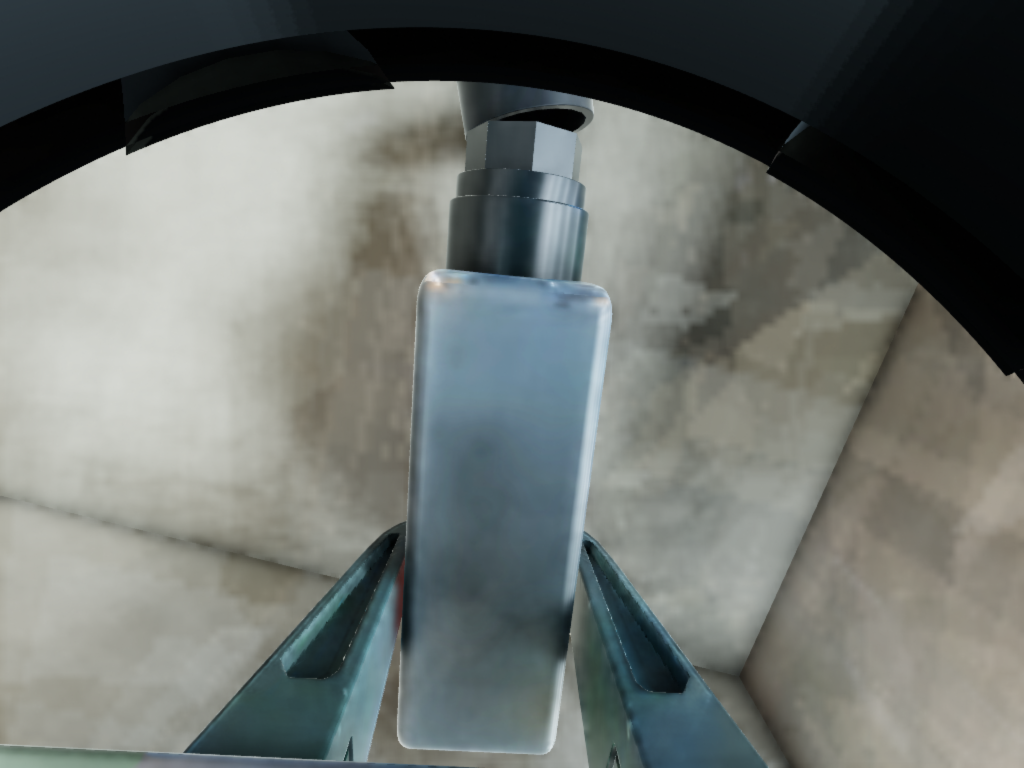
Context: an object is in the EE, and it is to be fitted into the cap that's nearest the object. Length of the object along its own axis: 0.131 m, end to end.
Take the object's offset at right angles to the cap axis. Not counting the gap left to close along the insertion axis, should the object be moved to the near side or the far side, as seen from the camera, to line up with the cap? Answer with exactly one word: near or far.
far
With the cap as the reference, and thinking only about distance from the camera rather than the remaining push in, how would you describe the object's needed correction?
Further from the camera
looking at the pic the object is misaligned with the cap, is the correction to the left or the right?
to the right
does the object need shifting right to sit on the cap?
yes
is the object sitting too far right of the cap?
no
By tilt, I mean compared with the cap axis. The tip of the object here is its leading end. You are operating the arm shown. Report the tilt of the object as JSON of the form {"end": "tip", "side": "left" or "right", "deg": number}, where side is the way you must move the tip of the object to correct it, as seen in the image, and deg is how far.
{"end": "tip", "side": "left", "deg": 13.8}
